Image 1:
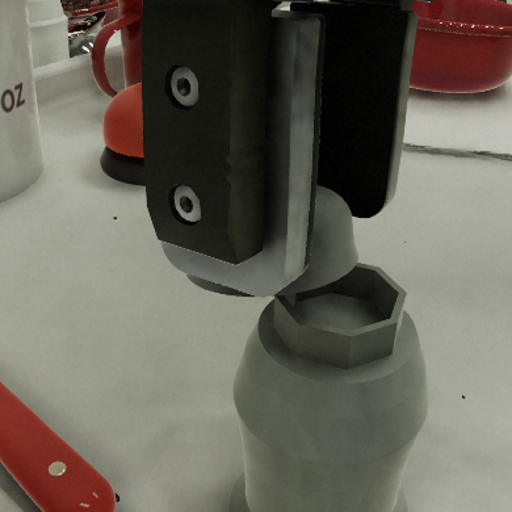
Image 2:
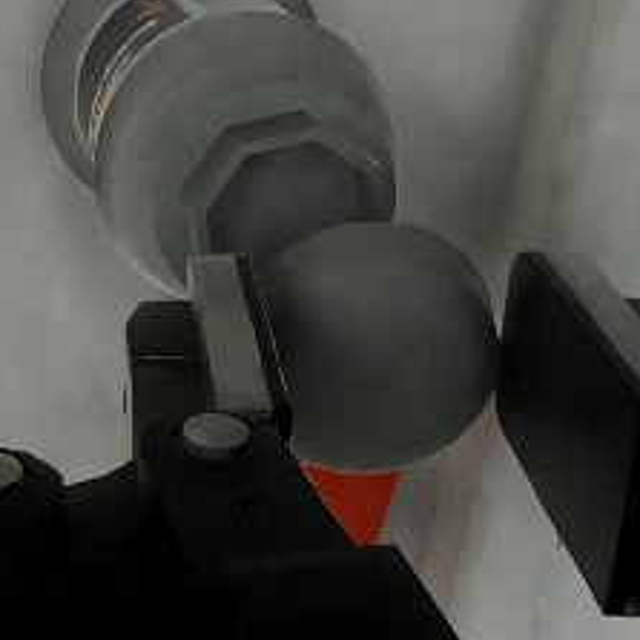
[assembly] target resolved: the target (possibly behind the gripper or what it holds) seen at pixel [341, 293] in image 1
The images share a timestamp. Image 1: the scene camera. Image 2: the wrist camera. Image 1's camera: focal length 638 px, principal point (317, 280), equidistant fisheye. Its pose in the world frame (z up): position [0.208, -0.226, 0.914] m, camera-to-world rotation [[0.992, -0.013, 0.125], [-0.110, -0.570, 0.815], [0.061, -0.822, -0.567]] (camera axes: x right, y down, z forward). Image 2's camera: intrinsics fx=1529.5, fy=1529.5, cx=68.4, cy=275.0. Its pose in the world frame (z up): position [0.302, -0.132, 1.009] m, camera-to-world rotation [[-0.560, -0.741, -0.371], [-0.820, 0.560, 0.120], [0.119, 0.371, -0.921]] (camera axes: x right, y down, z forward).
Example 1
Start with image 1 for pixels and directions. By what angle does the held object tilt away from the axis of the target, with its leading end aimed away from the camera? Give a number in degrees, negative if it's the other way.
-10
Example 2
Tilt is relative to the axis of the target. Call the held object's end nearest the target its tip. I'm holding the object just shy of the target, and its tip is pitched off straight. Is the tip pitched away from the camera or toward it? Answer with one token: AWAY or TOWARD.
TOWARD
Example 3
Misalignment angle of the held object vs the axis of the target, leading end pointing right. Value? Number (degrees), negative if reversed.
+7
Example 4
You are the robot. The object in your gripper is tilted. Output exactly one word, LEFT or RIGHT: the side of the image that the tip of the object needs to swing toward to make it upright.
LEFT
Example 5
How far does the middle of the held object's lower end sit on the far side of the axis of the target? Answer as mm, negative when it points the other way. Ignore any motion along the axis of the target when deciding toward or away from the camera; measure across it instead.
-1.1
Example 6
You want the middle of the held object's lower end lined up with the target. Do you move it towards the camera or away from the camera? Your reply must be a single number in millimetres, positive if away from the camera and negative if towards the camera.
+1.1
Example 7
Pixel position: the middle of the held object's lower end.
(271, 258)
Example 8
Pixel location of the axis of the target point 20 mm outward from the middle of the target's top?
(351, 193)
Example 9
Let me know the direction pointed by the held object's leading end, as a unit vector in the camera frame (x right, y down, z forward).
[0.05, 0.91, 0.42]
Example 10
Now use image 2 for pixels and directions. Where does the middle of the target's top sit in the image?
(292, 226)
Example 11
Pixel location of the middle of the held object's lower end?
(360, 334)
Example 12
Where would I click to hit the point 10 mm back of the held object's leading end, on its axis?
(377, 386)
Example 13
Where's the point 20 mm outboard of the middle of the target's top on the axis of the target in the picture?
(341, 292)
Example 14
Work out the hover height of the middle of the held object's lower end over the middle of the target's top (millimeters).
7.3
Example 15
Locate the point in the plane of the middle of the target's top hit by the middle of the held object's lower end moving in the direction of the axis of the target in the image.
(342, 309)
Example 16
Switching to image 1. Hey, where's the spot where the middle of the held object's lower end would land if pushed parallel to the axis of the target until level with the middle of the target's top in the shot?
(270, 292)
